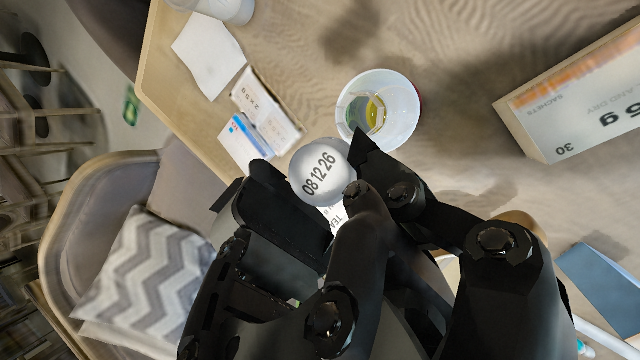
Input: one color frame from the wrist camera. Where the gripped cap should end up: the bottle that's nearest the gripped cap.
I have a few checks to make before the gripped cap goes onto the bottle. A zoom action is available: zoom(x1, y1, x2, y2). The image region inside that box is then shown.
zoom(240, 60, 430, 250)
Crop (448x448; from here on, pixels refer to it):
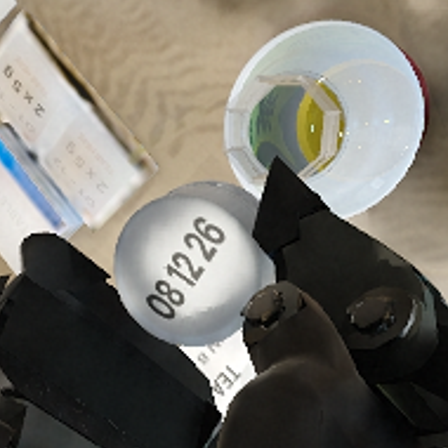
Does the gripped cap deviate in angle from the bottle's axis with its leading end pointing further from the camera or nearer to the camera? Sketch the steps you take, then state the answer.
Leading end at [212, 251]
20 mm back along its center line: [182, 273]
If it were straight, that would be at [177, 274]
The difference has a component of 5.4 px nearer to the camera
At about 4.6 px/mm, that's 5.4 / 4.6 = 1.2 mm
Its rear end leans asin(1.2 / 20) = 3° that way, so its leading end points further from the camera
=> Further
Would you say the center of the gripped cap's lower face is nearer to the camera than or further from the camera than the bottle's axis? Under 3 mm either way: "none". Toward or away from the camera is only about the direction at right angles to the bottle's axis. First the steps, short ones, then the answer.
Leading end at [212, 251], bottle at [273, 132]
Gap along the axis ≈ 16.1 mm
Pushed straight on, it lands at [234, 236]
Its miss has a component of 74.3 px further from the camera
Scale that way ≈ 4.0 px/mm
Offset = 74.3 / 4.0 = 18.6 mm
=> Further
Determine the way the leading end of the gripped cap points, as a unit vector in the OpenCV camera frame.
[0.33, -0.27, 0.90]
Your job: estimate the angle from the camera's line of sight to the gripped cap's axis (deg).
21 degrees
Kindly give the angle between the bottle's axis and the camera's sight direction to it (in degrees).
14 degrees
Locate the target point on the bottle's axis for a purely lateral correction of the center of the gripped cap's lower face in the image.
[254, 134]
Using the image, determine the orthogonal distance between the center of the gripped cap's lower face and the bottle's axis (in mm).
27.0 mm
